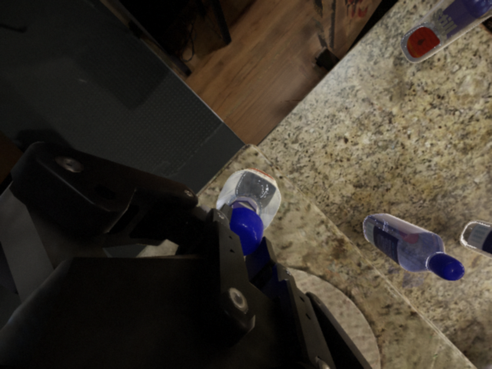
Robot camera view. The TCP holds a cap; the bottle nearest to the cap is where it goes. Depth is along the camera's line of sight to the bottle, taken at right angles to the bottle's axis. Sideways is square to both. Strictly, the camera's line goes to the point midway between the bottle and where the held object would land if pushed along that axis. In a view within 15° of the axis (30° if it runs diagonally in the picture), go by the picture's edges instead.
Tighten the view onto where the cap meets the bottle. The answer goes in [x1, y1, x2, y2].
[200, 170, 300, 270]
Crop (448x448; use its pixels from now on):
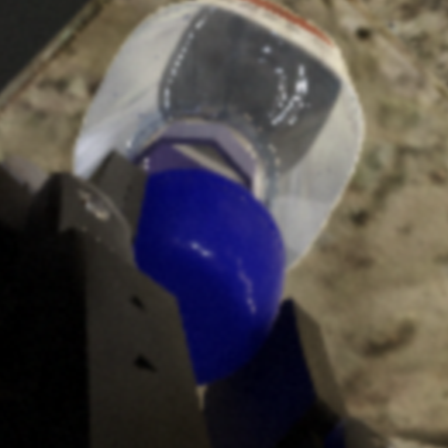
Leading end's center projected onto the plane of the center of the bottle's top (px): x=205, y=223
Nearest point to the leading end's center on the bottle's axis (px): x=174, y=222
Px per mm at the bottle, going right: 5.4
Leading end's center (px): x=196, y=245
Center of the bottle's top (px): x=184, y=202
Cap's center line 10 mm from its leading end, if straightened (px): x=188, y=264

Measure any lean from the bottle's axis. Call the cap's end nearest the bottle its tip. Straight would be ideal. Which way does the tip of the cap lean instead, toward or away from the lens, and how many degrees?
Toward the lens, 16°

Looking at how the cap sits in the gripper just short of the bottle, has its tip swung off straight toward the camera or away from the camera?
Its tip has swung 16° toward the camera.
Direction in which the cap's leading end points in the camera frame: [0.21, -0.35, 0.91]
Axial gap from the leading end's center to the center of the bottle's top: 13.1 mm

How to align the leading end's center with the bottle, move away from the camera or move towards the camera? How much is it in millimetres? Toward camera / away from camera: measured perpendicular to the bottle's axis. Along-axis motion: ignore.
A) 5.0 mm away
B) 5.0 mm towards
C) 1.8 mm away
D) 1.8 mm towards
D

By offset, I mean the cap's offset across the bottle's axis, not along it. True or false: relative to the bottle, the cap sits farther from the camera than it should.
True
